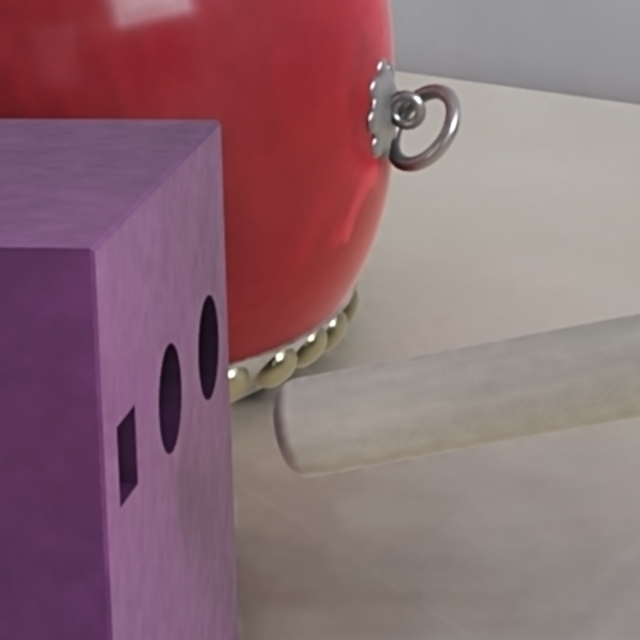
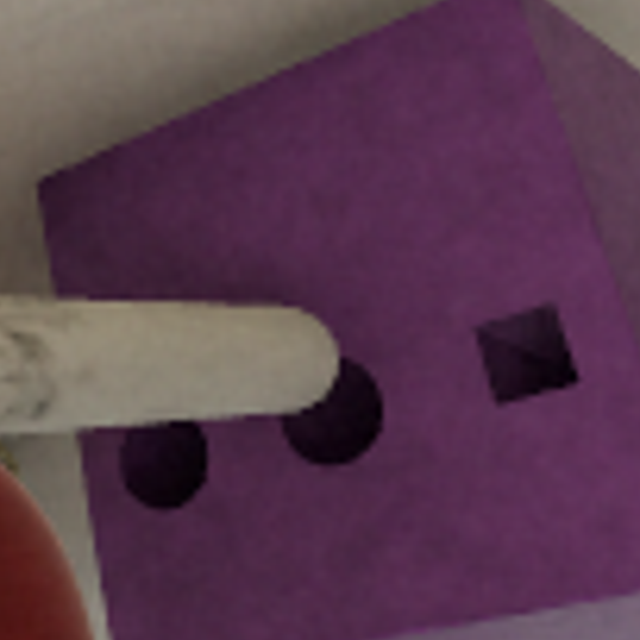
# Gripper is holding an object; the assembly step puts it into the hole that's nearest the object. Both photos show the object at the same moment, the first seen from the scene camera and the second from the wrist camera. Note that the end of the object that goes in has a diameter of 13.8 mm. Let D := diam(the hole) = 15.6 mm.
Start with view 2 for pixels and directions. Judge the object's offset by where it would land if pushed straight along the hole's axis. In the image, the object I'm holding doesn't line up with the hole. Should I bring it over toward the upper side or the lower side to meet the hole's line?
lower

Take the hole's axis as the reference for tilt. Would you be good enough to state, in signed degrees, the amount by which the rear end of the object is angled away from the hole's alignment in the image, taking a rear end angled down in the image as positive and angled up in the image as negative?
+8.9°

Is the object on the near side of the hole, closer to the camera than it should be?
Yes

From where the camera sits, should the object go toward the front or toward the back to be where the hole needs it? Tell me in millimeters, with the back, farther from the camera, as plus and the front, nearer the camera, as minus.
+2 mm

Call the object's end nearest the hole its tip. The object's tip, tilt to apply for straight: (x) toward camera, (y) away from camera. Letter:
x

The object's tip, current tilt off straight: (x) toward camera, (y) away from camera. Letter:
y

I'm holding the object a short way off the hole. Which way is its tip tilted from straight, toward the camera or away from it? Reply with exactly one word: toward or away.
away
